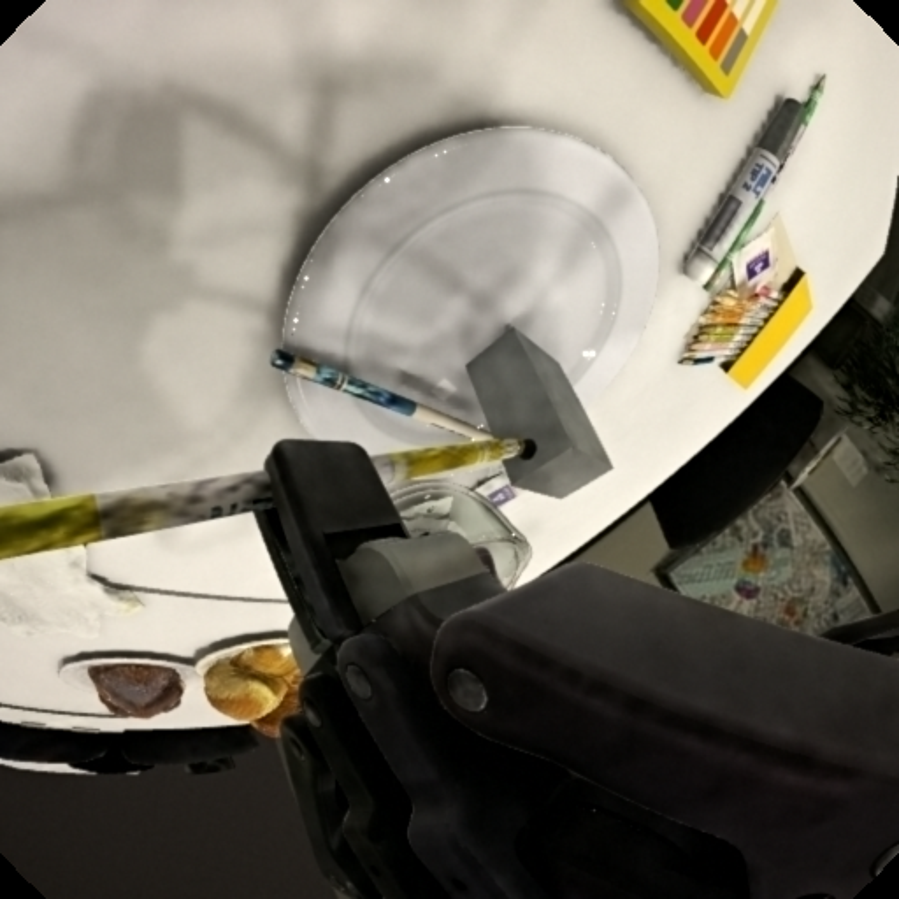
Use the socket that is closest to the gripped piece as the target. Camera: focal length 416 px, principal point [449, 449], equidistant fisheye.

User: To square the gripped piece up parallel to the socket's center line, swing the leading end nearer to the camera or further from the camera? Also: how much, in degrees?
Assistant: nearer, 13°

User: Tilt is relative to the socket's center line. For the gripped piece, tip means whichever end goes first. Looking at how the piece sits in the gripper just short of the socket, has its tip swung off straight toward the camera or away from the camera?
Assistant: Its tip has swung 13° away from the camera.

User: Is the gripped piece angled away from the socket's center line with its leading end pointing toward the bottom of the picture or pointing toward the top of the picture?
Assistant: up

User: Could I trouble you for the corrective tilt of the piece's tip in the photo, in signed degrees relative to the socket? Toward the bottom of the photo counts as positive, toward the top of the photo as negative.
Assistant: +14°
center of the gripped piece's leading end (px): [517, 445]
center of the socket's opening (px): [527, 449]
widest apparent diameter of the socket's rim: 22 px
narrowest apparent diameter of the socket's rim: 18 px
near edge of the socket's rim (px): [535, 453]
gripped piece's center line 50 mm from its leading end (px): [438, 459]
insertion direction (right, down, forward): [0.66, 0.22, 0.72]
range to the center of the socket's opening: 16.5 cm
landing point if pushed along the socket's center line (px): [527, 449]
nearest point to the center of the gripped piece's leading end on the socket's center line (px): [516, 445]
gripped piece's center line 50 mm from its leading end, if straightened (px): [424, 407]
